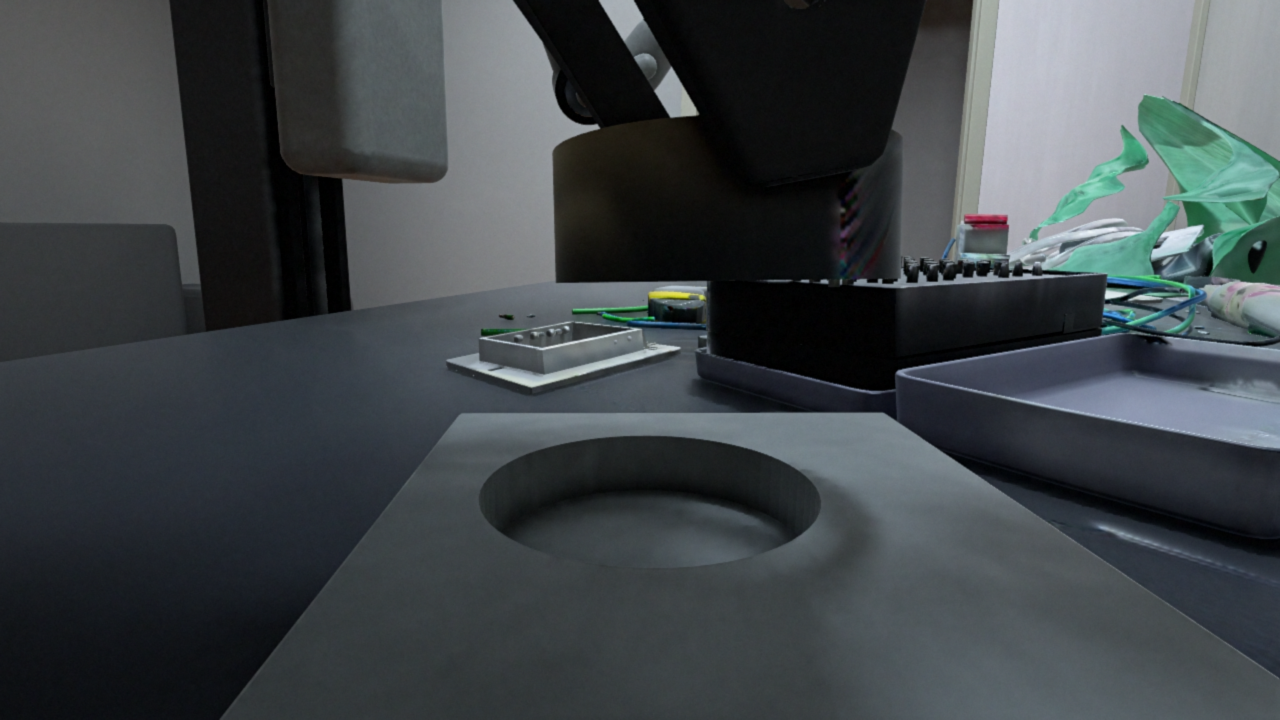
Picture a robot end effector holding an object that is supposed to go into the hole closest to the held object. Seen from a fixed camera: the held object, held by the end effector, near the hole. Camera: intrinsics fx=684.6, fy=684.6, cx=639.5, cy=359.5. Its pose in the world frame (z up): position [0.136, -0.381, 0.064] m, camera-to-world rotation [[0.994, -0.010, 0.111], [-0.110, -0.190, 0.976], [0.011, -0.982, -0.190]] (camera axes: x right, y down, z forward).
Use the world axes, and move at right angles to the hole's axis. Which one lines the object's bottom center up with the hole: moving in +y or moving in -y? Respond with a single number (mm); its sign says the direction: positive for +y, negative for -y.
-0.1

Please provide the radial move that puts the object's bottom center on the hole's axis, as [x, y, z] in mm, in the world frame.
[-9.6, -0.1, 0.0]

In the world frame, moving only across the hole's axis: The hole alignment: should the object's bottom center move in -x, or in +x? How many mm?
-x, 9.6 mm

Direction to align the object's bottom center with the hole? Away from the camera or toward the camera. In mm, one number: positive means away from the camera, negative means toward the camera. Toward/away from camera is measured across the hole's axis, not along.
-1.9

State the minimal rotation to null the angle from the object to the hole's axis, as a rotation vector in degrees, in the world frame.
[5, 1, 0]

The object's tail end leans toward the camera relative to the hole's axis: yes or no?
No

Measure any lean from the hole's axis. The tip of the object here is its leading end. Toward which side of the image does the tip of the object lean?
Right

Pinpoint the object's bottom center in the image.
[724, 280]

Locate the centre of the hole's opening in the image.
[650, 485]

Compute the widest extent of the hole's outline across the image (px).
341 px

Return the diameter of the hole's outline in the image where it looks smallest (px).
132 px

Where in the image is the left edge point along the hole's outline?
[484, 479]

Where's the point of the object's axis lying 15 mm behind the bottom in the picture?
[724, 166]

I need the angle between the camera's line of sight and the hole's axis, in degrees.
69°

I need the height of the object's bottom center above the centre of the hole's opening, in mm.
28.7 mm

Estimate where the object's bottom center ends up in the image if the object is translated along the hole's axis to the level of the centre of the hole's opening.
[717, 483]

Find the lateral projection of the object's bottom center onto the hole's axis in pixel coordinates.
[653, 280]
